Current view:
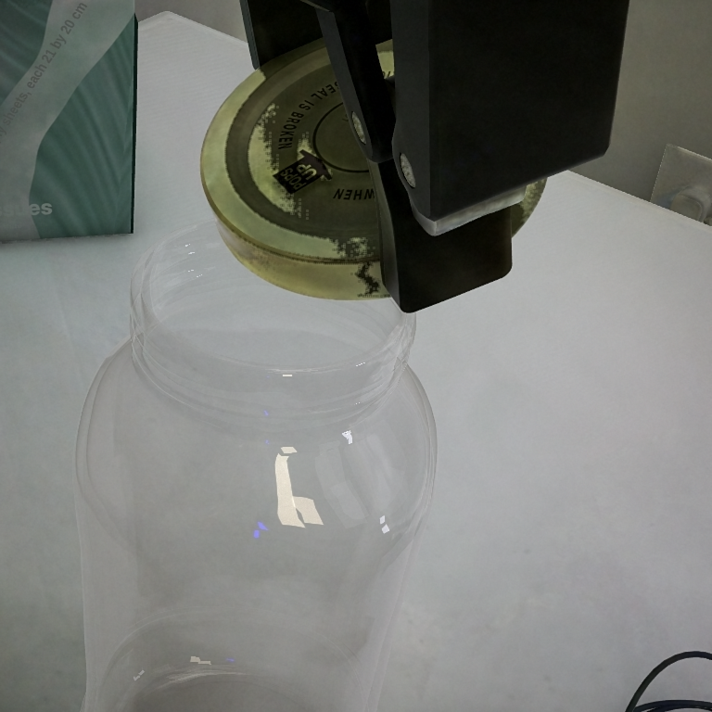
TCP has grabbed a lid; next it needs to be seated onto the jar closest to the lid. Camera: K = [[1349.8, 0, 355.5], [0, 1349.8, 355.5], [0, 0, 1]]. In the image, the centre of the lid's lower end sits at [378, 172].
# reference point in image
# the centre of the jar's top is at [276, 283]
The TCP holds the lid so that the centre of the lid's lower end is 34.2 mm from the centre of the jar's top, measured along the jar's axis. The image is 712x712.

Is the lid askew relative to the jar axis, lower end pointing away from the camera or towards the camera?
Away
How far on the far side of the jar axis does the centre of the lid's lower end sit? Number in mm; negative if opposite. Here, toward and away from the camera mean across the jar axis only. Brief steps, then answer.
Lower end at [378, 172], jar at [276, 283]
Gap along the axis ≈ 34.2 mm
Pushed straight on, it lands at [357, 315]
Its miss has a component of 22.1 px towards the camera
Scale that way ≈ 2.71 px/mm
Offset = 22.1 / 2.71 = 8.2 mm
So: -8.2
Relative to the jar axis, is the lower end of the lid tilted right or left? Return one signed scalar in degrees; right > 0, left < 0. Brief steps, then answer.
Lower end at [378, 172]
10 mm back along its center line: [369, 133]
If it were straight, that would be at [385, 125]
The difference has a component of 15.2 px left
At about 5.33 px/mm, that's 15.2 / 5.33 = 2.9 mm
Its upper end leans asin(2.9 / 10) = 17° that way, so its lower end points right
So: 17
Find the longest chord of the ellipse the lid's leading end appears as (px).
341
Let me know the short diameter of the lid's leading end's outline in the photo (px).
234
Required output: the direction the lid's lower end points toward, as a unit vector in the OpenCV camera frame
[0.18, 0.62, 0.77]
